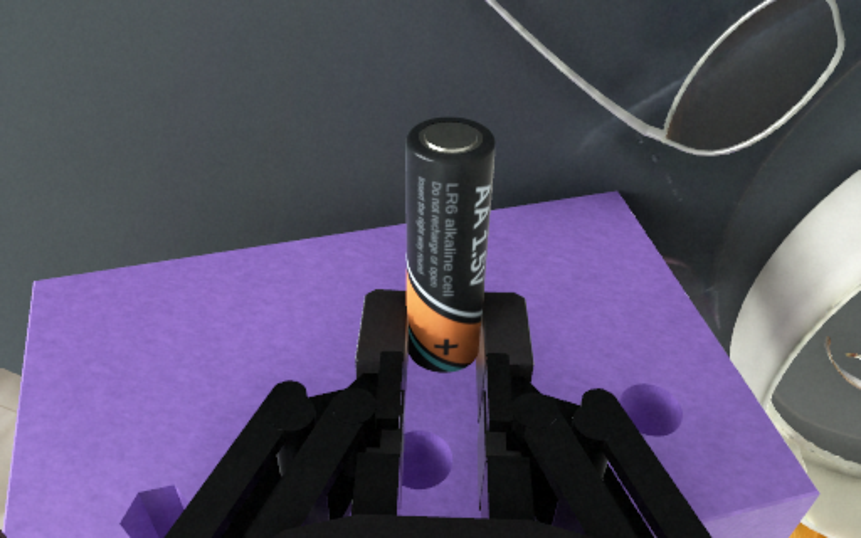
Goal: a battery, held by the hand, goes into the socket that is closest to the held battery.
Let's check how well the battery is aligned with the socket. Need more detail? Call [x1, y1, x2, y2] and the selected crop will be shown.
[240, 0, 770, 530]
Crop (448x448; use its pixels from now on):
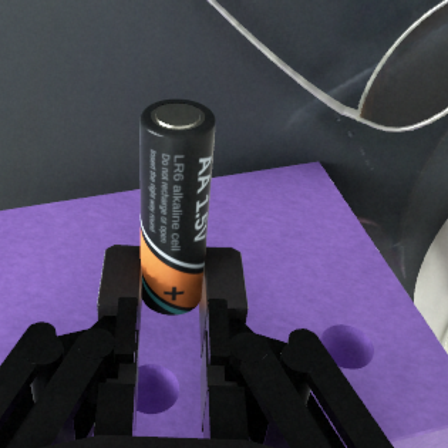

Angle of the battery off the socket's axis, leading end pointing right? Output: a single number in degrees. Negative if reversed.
1

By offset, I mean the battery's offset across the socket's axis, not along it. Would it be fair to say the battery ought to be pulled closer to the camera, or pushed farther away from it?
pulled

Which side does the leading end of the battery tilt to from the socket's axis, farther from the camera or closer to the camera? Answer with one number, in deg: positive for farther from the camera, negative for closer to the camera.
-5

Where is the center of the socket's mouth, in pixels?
(151, 388)

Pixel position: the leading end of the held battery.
(171, 298)

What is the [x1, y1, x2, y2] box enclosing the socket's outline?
[122, 364, 179, 414]

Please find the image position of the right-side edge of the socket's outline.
(179, 389)

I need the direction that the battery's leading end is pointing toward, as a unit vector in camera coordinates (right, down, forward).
[-0.02, 0.77, 0.64]

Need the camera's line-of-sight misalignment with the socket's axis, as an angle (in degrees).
32

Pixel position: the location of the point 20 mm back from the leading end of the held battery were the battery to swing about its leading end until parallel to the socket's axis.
(174, 237)

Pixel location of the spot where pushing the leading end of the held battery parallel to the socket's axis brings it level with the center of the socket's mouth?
(166, 379)
